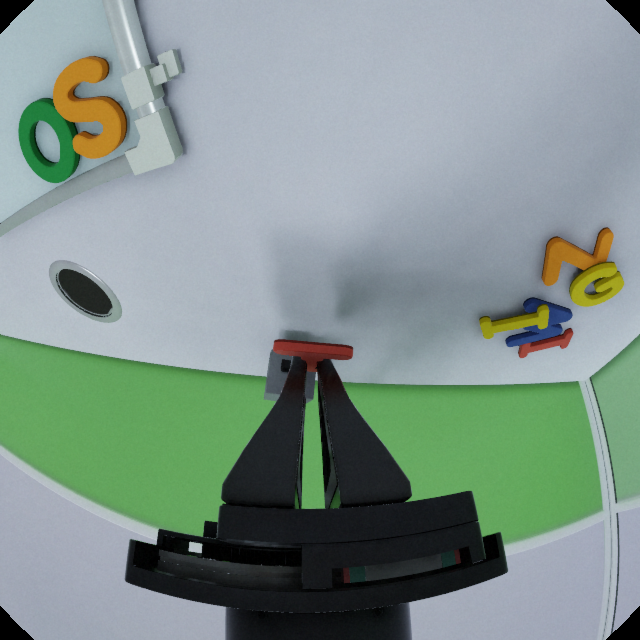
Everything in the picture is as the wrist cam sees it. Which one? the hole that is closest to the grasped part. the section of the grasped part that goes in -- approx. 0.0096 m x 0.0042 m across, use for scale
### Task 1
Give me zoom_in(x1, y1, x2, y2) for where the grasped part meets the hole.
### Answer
zoom_in(260, 320, 360, 420)
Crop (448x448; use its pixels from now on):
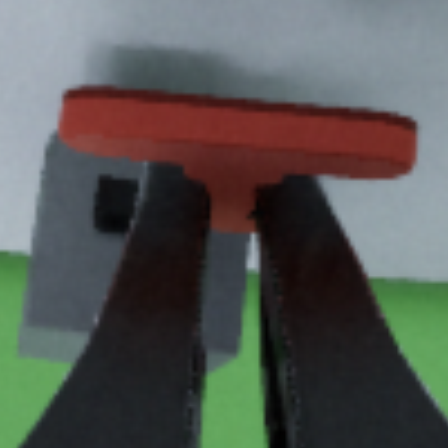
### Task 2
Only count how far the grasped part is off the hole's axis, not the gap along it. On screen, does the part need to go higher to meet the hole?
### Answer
Yes
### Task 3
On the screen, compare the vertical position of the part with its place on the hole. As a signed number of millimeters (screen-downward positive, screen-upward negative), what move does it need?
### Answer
-4.5 mm
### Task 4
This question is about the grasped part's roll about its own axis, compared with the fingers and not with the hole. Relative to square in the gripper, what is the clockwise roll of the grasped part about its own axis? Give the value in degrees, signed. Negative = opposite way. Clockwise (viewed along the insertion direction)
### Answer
5
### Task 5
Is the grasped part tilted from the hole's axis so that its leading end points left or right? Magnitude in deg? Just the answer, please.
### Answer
11° right
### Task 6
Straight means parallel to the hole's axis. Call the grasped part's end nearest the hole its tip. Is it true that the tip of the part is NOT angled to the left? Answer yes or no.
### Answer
yes
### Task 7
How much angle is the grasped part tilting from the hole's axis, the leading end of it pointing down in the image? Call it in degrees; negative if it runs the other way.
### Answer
-2
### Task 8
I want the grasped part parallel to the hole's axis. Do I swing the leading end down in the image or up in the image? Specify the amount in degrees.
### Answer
2° down
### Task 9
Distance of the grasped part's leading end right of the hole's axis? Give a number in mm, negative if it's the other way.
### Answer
7.8
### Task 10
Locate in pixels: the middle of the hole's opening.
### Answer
(143, 209)
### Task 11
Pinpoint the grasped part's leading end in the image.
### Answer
(230, 215)
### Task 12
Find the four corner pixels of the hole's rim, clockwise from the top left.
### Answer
(98, 174), (195, 189), (189, 244), (91, 230)
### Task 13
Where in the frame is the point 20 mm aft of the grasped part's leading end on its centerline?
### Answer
(231, 180)
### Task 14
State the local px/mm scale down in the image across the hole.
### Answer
7.5
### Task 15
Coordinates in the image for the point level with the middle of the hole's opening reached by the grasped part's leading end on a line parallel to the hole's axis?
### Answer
(202, 246)
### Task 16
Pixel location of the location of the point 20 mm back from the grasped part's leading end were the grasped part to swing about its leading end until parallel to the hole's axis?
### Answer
(268, 173)
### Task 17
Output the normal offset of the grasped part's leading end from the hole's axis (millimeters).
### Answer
9.0
